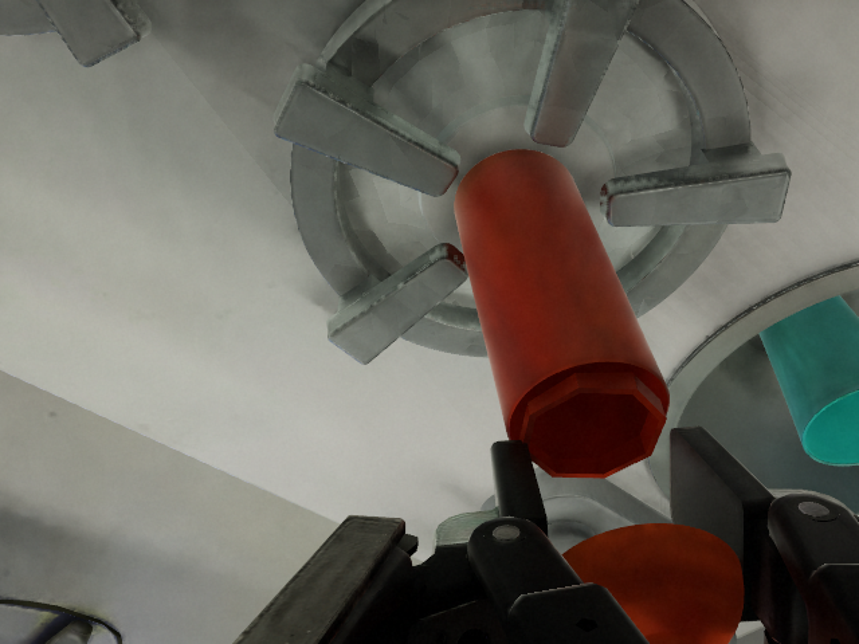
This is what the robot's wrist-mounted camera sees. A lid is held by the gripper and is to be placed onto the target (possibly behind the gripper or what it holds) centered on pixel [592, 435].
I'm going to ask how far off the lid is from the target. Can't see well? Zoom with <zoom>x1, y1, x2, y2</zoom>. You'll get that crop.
<zoom>409, 194, 859, 644</zoom>
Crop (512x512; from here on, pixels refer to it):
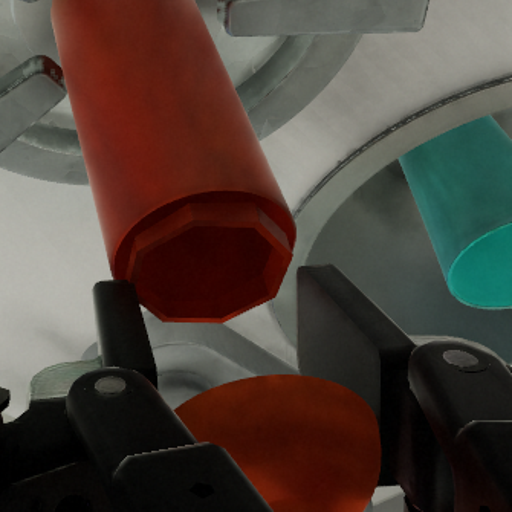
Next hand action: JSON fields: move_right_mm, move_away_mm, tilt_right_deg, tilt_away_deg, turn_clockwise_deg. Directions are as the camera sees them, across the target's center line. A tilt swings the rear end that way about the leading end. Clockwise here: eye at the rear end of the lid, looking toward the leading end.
{"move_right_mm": -1.1, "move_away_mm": -2.9, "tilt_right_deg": -1, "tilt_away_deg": 7, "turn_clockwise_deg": 0}
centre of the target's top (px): [208, 274]
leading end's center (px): [259, 448]
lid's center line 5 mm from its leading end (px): [267, 477]
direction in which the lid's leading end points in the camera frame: [-0.01, -0.57, 0.82]
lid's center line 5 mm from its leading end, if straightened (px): [267, 479]
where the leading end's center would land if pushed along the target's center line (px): [217, 283]
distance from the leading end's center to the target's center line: 3.1 mm
